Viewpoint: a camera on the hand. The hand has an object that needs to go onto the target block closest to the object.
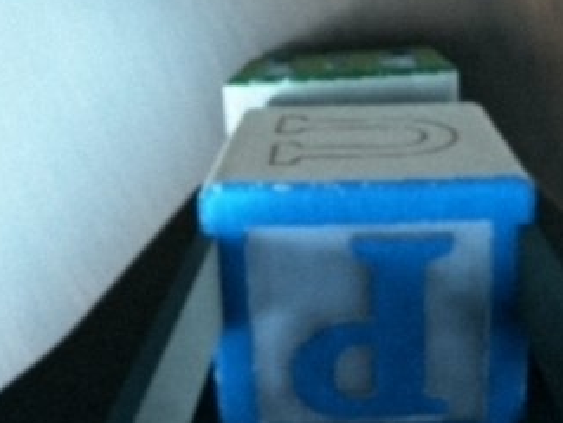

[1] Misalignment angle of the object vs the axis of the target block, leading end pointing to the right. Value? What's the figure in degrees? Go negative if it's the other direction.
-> 0

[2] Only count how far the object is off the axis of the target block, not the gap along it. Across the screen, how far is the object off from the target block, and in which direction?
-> 1.8 mm to the right

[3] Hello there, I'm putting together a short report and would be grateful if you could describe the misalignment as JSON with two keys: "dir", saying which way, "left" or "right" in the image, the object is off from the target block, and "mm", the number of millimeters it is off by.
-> {"dir": "right", "mm": 1.8}

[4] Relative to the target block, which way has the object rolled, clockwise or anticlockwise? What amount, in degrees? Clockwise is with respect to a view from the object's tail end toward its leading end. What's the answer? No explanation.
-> 3° clockwise

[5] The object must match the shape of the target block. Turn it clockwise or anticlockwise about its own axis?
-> Anticlockwise

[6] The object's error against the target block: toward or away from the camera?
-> Away

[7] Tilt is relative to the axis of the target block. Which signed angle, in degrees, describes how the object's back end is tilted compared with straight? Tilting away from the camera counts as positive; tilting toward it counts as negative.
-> +4°

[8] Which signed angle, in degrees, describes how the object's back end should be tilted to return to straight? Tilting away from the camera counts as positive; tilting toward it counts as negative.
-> -4°
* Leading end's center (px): (363, 219)
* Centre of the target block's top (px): (347, 189)
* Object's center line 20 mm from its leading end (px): (367, 286)

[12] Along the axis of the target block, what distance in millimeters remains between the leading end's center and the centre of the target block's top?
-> Unclear from nearly end-on: about 0 to 11 mm. A look from the side would help.
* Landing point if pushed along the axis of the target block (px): (363, 212)
